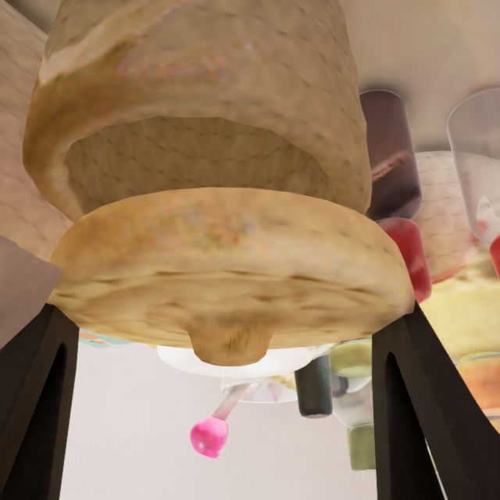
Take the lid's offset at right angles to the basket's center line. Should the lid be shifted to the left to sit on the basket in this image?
Yes

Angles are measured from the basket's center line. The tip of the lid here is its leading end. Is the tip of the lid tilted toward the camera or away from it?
toward

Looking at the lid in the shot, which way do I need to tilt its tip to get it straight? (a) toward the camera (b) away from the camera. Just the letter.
b

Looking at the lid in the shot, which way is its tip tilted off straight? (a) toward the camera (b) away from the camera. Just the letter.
a
